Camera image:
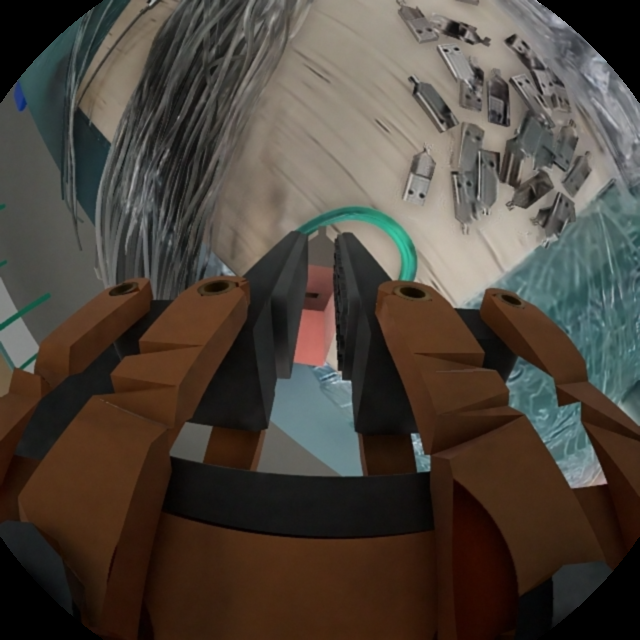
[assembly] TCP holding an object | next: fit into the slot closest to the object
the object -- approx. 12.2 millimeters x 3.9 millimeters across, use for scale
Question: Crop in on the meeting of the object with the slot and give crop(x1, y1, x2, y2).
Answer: crop(250, 190, 360, 300)
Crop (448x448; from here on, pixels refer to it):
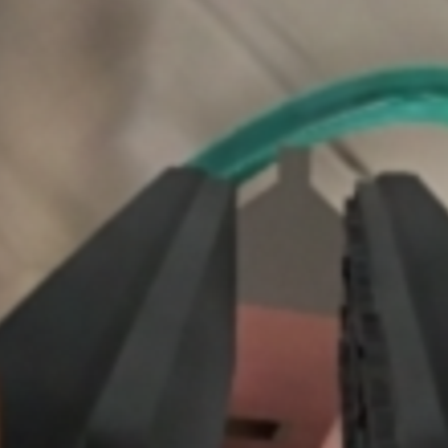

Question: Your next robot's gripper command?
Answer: Tilt the object's tail end 15.9 degrees further from the camera, pivoting on its leading end. Shift the object 7.4 mm to the left and 0.6 mm nearer to the camera. Then slide it straight in.

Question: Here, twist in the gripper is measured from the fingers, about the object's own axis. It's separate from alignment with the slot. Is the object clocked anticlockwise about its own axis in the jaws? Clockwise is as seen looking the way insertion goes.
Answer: No
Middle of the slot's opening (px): [217, 425]
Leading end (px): [287, 320]
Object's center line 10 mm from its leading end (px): [289, 236]
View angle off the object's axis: 55.5 degrees
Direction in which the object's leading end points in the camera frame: [-0.02, 0.70, 0.71]
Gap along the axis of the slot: 11.5 mm
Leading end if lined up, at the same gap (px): [214, 322]
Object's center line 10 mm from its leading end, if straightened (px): [288, 225]
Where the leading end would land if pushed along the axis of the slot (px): [286, 422]
